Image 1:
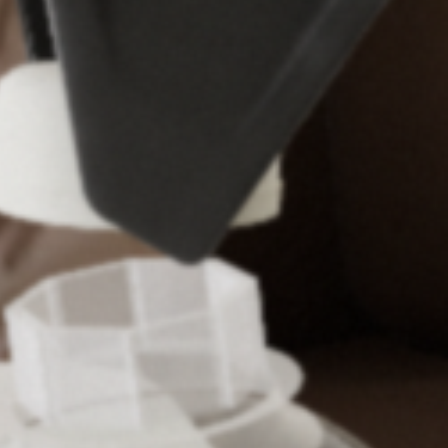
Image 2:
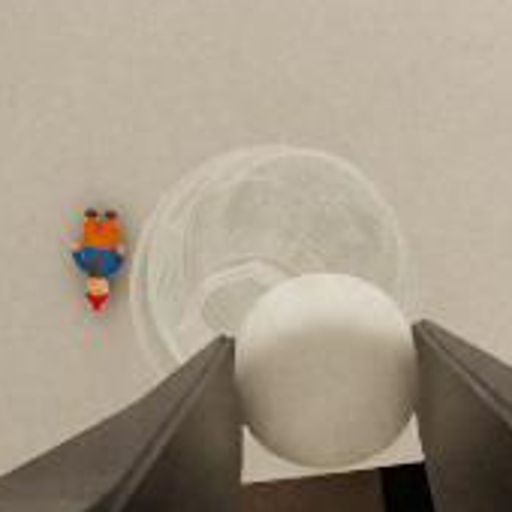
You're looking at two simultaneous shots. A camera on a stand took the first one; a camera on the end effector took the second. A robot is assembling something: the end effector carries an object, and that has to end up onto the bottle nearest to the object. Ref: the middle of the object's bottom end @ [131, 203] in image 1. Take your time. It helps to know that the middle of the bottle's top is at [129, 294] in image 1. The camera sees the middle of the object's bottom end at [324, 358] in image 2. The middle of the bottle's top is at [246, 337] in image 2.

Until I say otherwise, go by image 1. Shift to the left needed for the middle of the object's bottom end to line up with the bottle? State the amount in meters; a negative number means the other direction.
0.001
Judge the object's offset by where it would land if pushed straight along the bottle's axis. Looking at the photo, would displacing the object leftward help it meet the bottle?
Yes
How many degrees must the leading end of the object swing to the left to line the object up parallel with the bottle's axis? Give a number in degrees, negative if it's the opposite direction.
-9
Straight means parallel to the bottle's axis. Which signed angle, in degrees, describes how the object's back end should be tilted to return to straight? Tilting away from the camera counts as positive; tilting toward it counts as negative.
-4°
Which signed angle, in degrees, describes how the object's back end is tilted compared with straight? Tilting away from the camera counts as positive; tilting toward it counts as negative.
+4°
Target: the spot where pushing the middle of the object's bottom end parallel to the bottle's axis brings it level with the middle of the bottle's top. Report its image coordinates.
[138, 253]
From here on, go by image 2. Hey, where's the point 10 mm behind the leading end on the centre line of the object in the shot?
[327, 387]
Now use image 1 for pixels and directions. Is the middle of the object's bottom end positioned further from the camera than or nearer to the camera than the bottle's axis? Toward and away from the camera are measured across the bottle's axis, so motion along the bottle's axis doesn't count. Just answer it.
Further
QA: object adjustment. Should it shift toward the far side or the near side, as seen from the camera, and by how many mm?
Near side, 13 mm
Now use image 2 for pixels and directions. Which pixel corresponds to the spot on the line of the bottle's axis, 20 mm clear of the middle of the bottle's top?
[228, 371]
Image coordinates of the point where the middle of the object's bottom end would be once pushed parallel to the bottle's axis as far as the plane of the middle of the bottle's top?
[325, 350]
